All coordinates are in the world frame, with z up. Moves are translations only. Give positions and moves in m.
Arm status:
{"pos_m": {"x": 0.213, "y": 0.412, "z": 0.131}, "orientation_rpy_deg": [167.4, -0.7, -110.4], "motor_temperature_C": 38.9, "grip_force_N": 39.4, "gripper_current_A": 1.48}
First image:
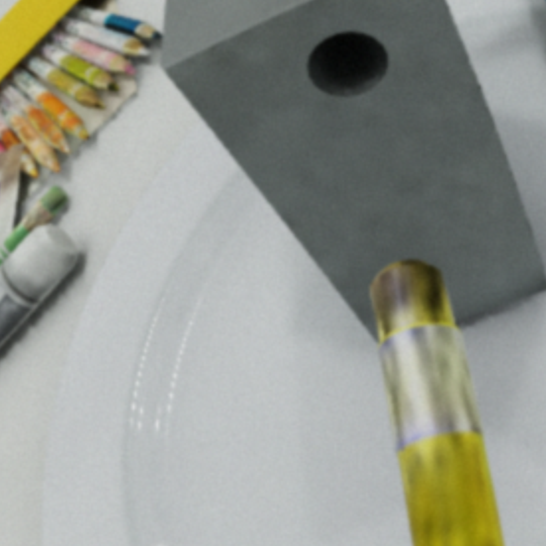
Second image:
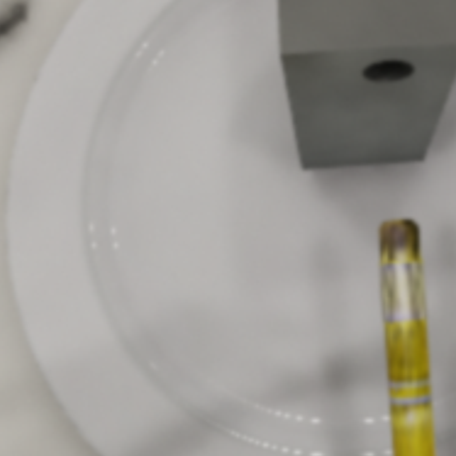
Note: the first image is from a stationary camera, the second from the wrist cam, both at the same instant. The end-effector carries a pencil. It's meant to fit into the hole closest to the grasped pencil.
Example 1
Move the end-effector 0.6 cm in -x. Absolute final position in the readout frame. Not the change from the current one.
{"x": 0.207, "y": 0.412, "z": 0.131}
